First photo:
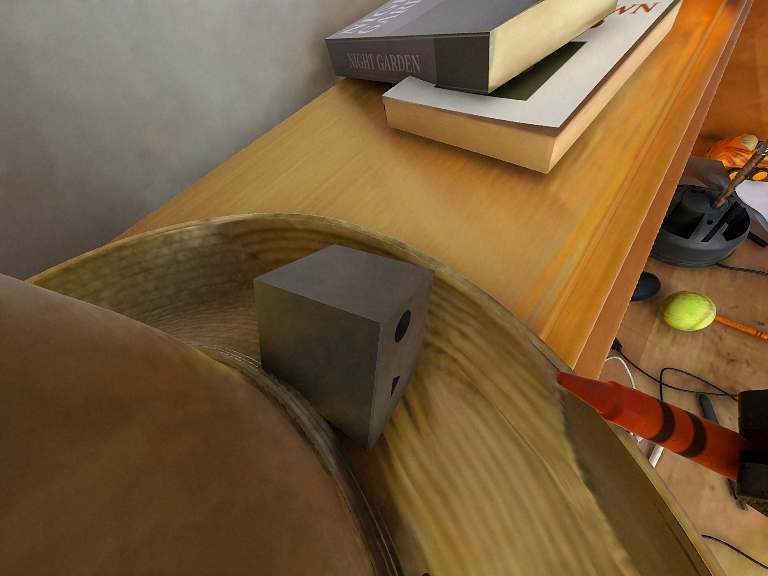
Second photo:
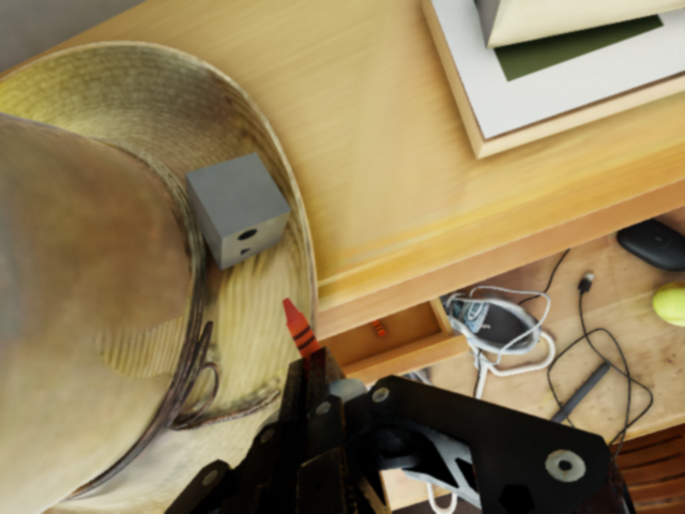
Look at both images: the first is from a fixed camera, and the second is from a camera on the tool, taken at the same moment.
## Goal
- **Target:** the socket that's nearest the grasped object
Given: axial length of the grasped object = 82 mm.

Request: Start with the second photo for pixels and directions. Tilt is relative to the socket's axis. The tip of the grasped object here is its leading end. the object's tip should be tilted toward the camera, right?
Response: no

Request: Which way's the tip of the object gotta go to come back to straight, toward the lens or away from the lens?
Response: Away

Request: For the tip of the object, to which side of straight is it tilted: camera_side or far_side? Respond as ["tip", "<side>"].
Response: ["tip", "camera_side"]

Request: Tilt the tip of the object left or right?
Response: Left

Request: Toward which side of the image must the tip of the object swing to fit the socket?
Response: Left

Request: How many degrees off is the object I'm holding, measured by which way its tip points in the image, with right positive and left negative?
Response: 4°

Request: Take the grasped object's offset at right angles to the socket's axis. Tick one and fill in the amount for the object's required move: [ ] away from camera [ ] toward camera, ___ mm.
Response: Away from camera, 0.7 mm

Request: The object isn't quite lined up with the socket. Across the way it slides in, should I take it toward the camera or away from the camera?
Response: away
